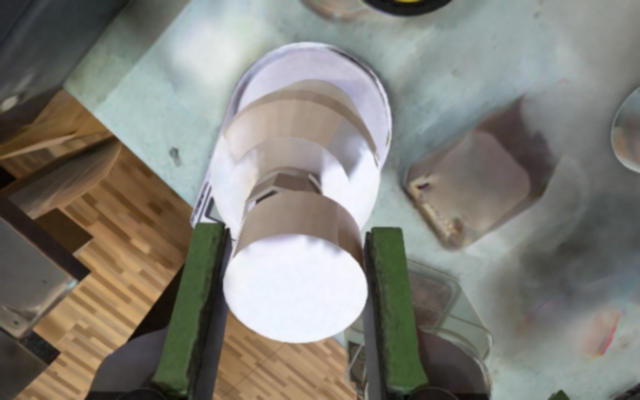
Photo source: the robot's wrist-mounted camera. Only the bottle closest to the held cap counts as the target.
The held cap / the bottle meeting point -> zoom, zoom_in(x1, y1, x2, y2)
zoom_in(140, 110, 390, 360)
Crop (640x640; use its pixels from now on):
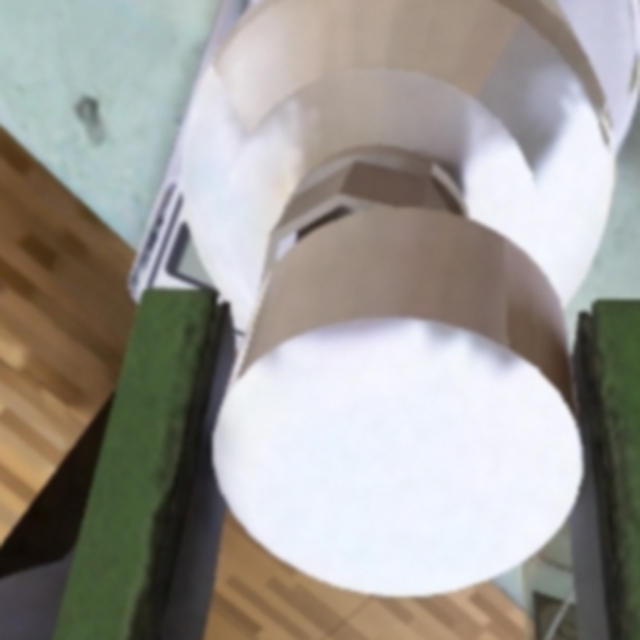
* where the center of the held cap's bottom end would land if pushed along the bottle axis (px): (423,258)
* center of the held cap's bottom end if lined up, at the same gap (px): (331,387)
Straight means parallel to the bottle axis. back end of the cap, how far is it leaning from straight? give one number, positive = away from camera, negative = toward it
+11°
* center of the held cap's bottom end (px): (409,344)
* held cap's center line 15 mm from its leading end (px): (400,442)
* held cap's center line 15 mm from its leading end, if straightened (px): (398,413)
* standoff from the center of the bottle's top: 25.8 mm
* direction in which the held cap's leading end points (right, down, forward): [0.02, -0.51, 0.86]
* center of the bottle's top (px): (359,295)
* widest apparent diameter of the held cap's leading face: 316 px
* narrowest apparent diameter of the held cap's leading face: 253 px
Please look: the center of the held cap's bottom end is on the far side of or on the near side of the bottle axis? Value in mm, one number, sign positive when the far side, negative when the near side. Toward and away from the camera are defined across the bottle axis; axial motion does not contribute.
-7.0
